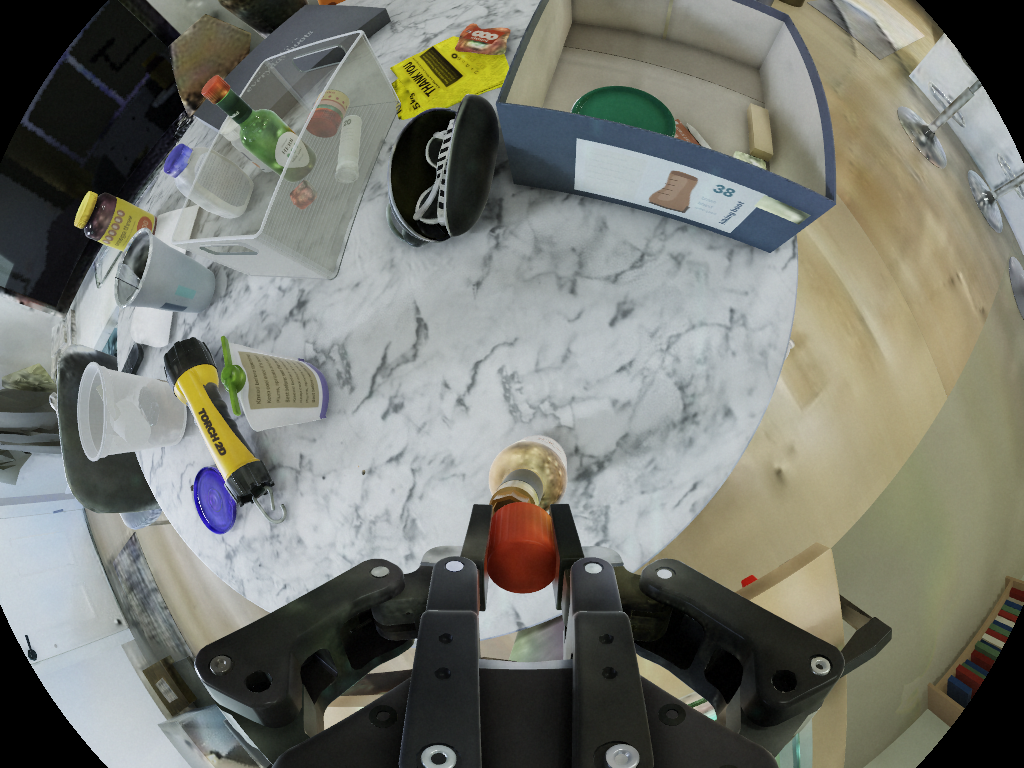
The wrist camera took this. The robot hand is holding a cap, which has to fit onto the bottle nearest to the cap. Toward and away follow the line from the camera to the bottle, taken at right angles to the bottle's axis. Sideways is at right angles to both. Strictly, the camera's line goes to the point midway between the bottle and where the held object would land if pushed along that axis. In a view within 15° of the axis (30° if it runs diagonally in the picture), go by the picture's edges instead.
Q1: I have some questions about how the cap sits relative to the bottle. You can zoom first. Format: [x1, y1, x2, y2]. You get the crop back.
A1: [460, 470, 590, 600]
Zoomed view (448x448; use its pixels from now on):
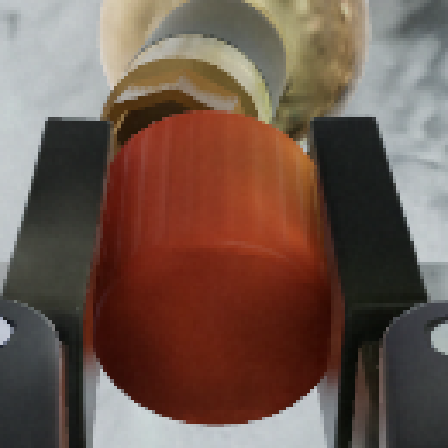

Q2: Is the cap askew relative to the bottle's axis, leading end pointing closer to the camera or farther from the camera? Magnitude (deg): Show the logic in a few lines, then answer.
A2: Leading end at [213, 206]
20 mm back along its center line: [212, 319]
If it were straight, that would be at [190, 271]
The difference has a component of 39.2 px farther from the camera
At about 10.16 px/mm, that's 39.2 / 10.16 = 3.9 mm
Its back end leans asin(3.9 / 20) = 11° that way, so its leading end points closer to the camera
So: closer, 11°

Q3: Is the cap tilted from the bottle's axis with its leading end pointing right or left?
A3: left

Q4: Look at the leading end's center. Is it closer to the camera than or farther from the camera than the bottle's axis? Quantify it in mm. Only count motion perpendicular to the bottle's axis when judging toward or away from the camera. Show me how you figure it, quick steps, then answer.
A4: Leading end at [213, 206], bottle at [167, 166]
Gap along the axis ≈ 16.2 mm
Pushed straight on, it lands at [228, 164]
Its miss has a component of 24.8 px closer to the camera
Scale that way ≈ 8.19 px/mm
Offset = 24.8 / 8.19 = 3.0 mm
So: closer, 3.0 mm

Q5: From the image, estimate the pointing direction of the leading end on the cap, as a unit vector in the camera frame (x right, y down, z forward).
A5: [0.03, -0.17, 0.98]

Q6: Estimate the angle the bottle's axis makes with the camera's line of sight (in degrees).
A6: 17°

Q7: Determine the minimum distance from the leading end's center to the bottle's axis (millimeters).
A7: 7.1 mm
